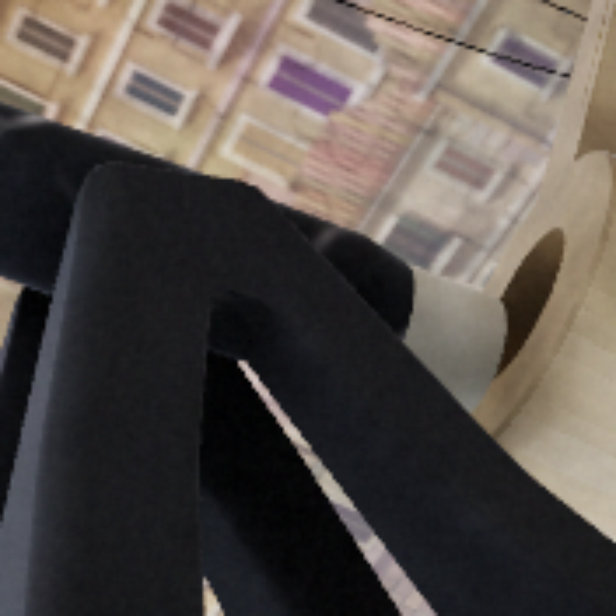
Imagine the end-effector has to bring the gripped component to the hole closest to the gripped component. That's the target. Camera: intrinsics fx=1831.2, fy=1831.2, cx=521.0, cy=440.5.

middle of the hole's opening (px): (520, 305)
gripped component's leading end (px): (472, 357)
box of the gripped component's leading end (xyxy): [440, 296, 506, 420]
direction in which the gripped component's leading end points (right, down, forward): [0.85, 0.29, 0.44]
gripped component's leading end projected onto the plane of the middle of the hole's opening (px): (500, 371)
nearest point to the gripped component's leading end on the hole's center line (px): (493, 291)
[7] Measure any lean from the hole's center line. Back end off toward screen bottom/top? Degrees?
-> Toward screen bottom, 6.0°
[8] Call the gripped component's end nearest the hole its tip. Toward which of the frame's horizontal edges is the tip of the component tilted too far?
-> Toward the top edge
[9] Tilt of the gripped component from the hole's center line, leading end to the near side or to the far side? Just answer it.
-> far side
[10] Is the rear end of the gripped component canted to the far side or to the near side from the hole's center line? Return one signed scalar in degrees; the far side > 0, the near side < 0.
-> -10.2
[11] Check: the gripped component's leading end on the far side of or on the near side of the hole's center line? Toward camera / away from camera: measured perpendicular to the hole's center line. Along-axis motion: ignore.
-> near side
